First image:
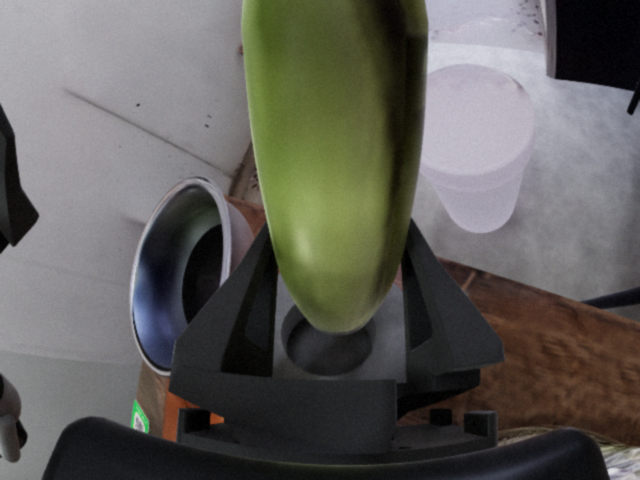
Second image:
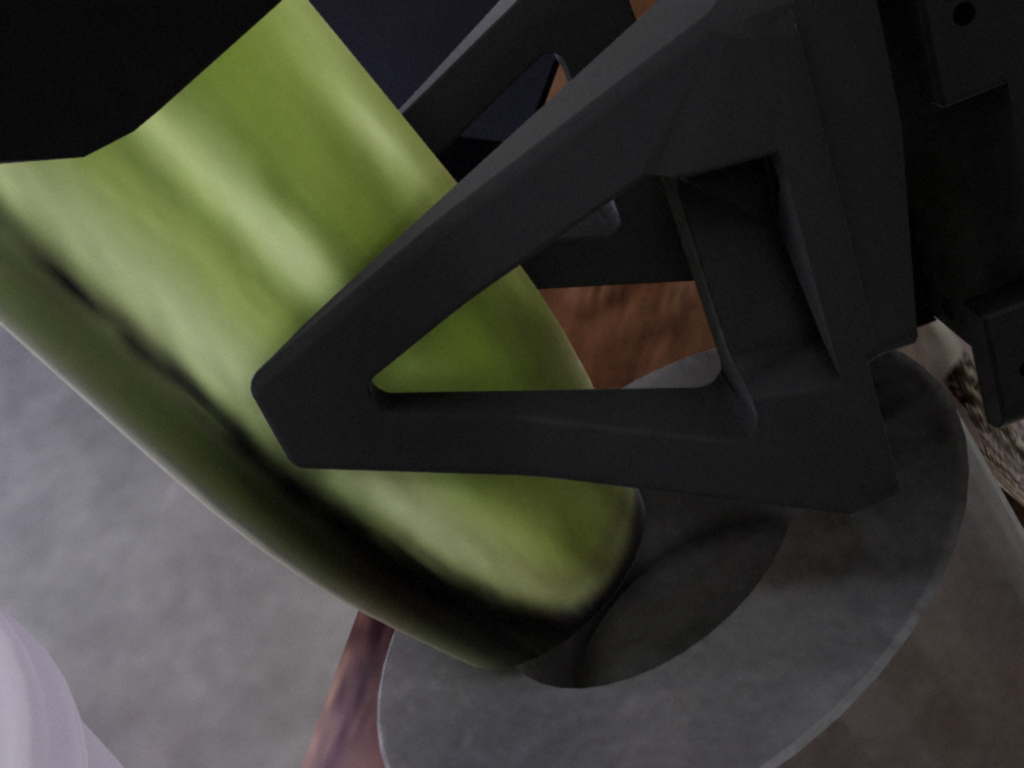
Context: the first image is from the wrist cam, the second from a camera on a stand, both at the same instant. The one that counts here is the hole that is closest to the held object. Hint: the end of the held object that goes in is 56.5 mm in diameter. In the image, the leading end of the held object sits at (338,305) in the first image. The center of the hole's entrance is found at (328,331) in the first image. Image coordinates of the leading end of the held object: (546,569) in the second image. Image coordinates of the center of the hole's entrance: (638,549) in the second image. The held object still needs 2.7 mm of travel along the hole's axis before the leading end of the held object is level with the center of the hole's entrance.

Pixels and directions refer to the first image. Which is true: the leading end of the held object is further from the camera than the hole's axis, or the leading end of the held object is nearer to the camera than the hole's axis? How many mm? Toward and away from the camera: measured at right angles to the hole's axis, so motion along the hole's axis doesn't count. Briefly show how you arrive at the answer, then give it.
The first image: leading end at (338,305), hole at (328,331)
The second image: leading end at (546,569), hole at (638,549)
Let g be the gap along the axis, d the offset away from the first image's camera, and s the offset to the right in the first image
s ≈ 6.4 mm
In the first image it looks 15.8 mm out along the axis: 0.44 g + 0.9 d - 0.04 s = 15.8
In the second image it looks 7.1 mm out along the axis: 0.83 g + 0.08 d + 0.55 s = 7.1
Solving: g = 2.7 mm, d = 16.5 mm
So: Further, 16.5 mm
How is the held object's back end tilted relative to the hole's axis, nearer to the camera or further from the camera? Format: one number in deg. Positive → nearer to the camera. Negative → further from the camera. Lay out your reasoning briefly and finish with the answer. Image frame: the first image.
If it were straight, the held object would be seen about 31° from end-on
It's seen about 34° from end-on
Its back end leans 34 - 31 = 3° further from the camera, so its leading end points nearer to the camera
So: -3
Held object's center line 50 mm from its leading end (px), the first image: (338,250)
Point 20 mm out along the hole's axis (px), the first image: (327,315)
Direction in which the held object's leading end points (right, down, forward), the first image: [0.05, 0.73, 0.68]
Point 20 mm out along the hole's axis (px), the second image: (576,469)
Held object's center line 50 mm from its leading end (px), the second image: (364,378)
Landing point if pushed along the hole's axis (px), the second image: (554,579)
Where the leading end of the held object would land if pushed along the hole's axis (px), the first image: (338,307)
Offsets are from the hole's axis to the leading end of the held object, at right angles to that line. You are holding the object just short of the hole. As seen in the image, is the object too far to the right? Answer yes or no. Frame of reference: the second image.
No
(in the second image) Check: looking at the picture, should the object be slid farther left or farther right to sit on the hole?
Farther right
